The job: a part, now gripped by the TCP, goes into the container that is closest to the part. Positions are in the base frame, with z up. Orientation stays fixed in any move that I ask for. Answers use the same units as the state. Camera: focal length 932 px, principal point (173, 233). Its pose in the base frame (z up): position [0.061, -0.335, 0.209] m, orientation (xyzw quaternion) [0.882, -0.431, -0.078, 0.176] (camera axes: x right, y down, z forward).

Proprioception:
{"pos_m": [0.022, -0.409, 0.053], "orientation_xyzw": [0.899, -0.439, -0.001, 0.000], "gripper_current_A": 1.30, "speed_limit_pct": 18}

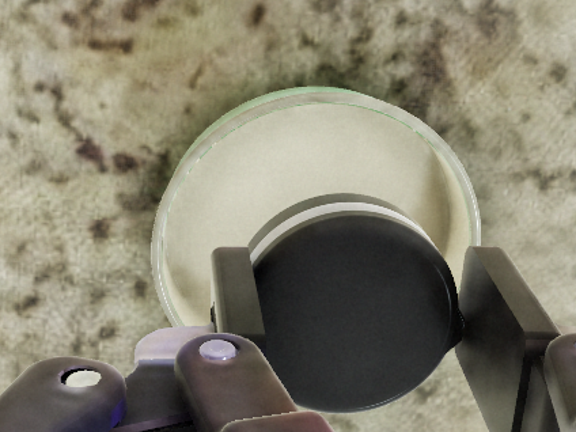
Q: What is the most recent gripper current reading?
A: 1.30 A
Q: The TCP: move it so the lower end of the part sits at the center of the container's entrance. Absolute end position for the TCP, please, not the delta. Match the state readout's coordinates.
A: [0.018, -0.413, 0.024]
